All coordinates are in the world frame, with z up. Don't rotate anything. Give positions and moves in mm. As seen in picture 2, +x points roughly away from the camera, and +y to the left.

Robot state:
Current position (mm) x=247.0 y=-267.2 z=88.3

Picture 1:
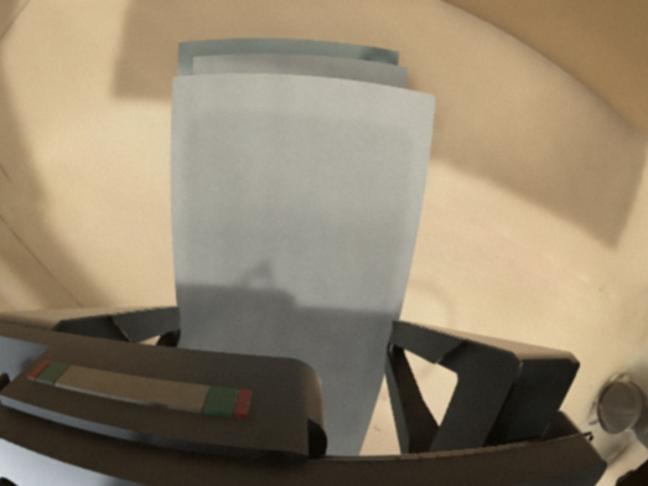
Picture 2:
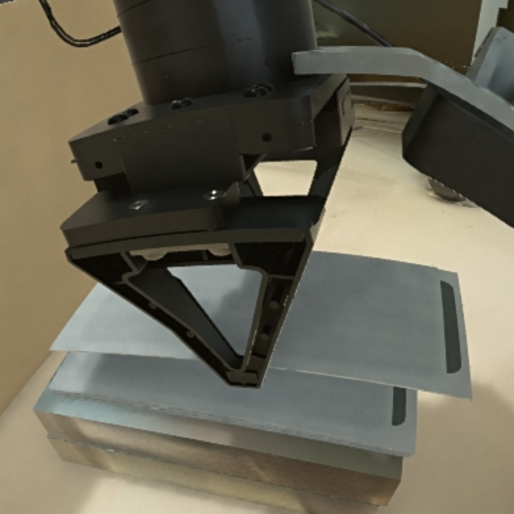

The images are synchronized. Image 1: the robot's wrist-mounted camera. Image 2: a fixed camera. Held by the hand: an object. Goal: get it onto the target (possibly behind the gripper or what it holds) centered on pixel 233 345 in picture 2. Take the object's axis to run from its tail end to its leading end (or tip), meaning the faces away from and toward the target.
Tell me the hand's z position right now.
88.3
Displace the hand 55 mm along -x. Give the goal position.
x=192.0 y=-267.2 z=88.3
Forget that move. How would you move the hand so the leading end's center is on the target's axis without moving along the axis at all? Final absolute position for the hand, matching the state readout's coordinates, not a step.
x=250.4 y=-253.4 z=88.3
